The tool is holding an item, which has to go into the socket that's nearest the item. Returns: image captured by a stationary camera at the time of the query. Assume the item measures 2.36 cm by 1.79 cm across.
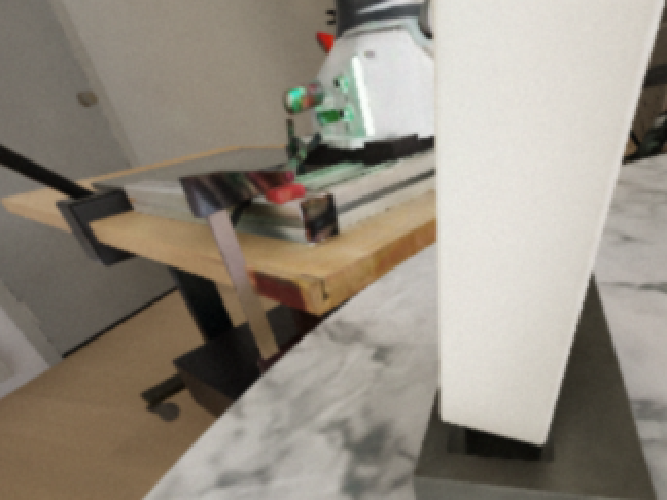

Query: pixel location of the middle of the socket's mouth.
(501, 411)

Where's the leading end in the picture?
(504, 388)

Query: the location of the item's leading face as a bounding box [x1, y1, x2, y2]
[439, 342, 562, 448]

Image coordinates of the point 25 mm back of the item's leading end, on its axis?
(521, 267)

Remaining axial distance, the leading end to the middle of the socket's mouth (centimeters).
0.60 cm

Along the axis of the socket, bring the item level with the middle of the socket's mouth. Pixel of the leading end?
(503, 411)

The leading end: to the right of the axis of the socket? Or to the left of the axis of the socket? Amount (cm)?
0.04 cm right

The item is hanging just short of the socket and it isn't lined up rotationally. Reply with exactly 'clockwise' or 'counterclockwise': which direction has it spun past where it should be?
clockwise

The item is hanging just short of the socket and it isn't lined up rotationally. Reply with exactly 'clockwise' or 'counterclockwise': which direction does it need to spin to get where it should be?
counterclockwise

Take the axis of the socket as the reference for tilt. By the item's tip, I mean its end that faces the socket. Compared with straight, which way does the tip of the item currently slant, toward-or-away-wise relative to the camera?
Away from the camera

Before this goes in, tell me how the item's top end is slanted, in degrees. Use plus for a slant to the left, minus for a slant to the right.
-4°

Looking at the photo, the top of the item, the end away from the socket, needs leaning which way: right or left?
left

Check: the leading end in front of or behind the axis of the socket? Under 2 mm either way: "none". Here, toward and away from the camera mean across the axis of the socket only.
none
